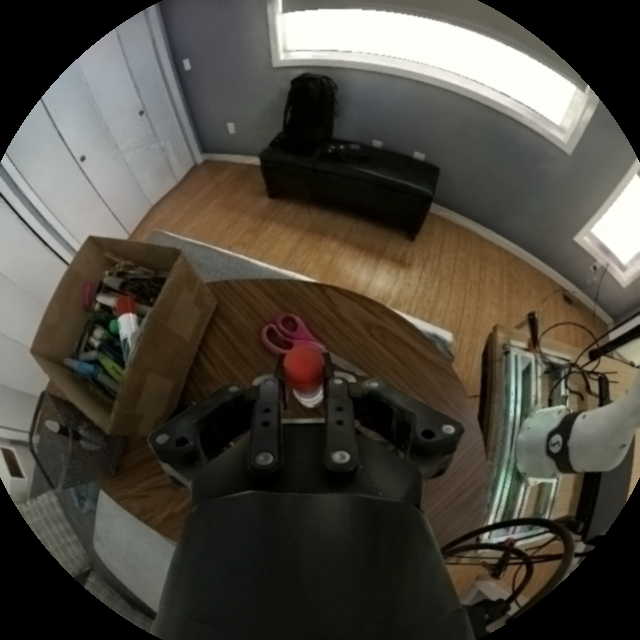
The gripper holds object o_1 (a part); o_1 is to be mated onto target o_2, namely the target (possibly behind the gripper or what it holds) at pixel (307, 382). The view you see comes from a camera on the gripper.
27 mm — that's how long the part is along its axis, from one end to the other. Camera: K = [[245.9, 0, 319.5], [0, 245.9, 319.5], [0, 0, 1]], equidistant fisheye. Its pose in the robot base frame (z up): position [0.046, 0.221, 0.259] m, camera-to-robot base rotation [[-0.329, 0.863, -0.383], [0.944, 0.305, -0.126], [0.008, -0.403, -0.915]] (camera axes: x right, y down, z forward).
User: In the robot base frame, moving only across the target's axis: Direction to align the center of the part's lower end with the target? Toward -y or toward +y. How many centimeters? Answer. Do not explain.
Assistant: +y, 0.25 cm
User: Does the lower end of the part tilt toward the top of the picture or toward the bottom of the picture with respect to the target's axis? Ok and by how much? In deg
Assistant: down, 5.7°
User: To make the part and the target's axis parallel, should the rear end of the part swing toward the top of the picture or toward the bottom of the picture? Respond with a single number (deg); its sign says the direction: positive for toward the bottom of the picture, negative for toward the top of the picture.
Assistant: 5.7
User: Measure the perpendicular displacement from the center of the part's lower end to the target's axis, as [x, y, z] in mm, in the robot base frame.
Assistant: [3.9, 2.5, 0.0]
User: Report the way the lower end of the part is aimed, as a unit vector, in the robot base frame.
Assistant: [0.10, 0.02, -0.99]
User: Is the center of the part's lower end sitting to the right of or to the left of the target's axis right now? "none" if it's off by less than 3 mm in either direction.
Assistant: none
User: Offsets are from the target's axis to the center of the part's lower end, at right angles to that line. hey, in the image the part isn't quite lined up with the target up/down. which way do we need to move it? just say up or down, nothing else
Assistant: down
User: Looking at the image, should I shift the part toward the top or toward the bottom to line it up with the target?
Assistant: Shift it toward the bottom of the image.
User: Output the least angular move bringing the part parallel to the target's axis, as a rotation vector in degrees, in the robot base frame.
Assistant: [-1, 6, 0]
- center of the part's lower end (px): (305, 375)
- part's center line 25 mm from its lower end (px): (303, 363)
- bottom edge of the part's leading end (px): (305, 393)
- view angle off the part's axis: 16.7°
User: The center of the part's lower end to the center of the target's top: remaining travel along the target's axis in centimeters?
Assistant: Unclear from nearly end-on: roughly 0.00 to 1.90 cm. A look from the side would help.
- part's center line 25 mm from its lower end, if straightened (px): (303, 367)
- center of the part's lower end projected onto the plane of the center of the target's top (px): (305, 377)
